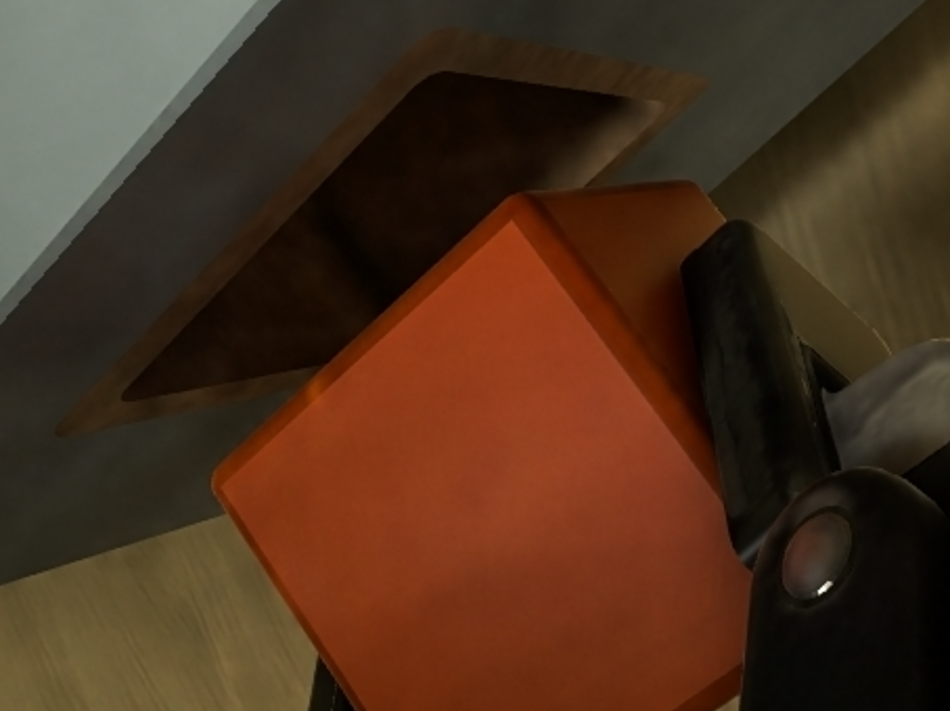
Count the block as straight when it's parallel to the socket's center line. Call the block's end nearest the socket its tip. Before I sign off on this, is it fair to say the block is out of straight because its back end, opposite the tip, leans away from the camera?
Yes
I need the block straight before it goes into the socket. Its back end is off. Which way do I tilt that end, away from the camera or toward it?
Toward the camera.
